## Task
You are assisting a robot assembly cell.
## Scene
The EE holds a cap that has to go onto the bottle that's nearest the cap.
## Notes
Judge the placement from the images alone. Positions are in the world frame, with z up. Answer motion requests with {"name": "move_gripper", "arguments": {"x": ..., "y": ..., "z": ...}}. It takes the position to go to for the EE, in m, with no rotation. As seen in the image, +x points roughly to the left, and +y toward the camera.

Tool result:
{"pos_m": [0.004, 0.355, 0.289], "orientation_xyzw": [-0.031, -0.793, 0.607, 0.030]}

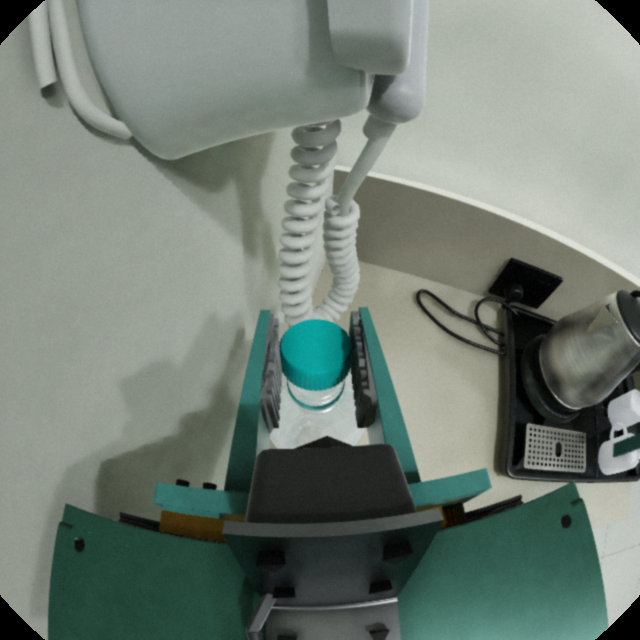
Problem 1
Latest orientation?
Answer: [-0.031, -0.793, 0.607, 0.030]

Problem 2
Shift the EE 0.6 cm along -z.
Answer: {"name": "move_gripper", "arguments": {"x": 0.004, "y": 0.355, "z": 0.283}}
